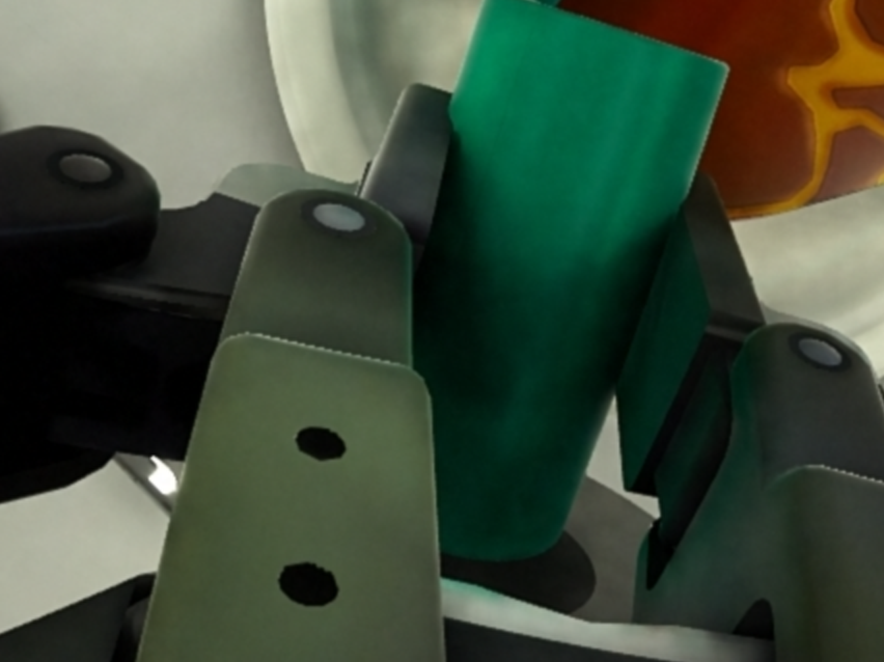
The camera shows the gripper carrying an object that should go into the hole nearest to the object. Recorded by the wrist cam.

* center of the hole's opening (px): [472, 543]
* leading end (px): [449, 496]
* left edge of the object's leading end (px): [340, 455]
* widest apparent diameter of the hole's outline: 259 px
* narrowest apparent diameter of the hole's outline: 125 px
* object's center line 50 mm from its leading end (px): [582, 107]
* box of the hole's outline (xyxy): [346, 475, 595, 621]
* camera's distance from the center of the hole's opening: 12.8 cm
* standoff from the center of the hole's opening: 5 mm
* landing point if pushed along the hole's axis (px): [438, 527]
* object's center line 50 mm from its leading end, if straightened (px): [585, 108]
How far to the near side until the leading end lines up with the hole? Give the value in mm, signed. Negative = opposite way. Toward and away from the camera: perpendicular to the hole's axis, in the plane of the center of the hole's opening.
1
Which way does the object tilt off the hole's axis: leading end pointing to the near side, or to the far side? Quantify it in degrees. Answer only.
0 deg
